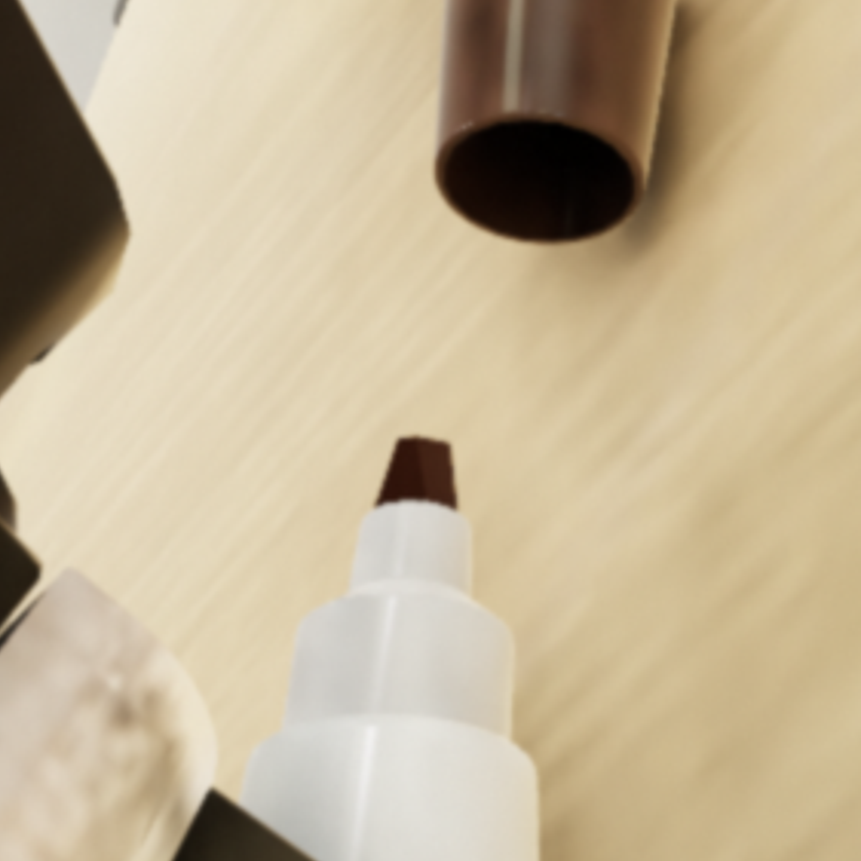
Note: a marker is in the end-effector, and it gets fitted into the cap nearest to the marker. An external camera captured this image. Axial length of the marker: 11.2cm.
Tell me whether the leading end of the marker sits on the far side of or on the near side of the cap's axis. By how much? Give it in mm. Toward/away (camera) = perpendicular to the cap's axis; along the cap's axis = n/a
2.5 mm to the near side
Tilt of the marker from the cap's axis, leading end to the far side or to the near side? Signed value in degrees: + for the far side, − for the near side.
-2
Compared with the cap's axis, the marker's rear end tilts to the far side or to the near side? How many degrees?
2° to the far side
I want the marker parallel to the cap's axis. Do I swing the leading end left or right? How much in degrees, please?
3° right
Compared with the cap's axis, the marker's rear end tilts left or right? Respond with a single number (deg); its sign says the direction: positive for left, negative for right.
-3
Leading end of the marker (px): [429, 431]
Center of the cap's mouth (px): [539, 182]
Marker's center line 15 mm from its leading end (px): [407, 668]
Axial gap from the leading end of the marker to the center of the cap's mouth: 22.5 mm
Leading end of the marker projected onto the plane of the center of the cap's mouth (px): [470, 152]
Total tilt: 3°
